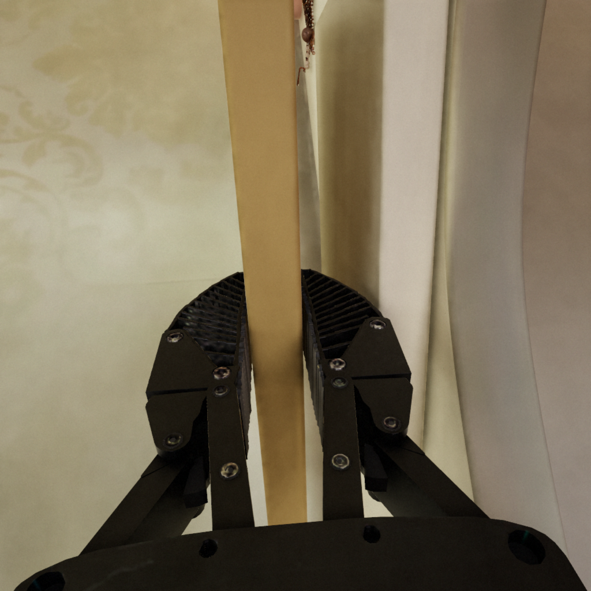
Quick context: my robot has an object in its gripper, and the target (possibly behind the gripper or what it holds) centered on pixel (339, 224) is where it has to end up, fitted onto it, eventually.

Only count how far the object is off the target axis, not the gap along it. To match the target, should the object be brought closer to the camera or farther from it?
Farther
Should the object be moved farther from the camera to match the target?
Yes
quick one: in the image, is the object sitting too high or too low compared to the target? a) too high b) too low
b
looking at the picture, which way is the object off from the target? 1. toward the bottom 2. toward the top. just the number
1
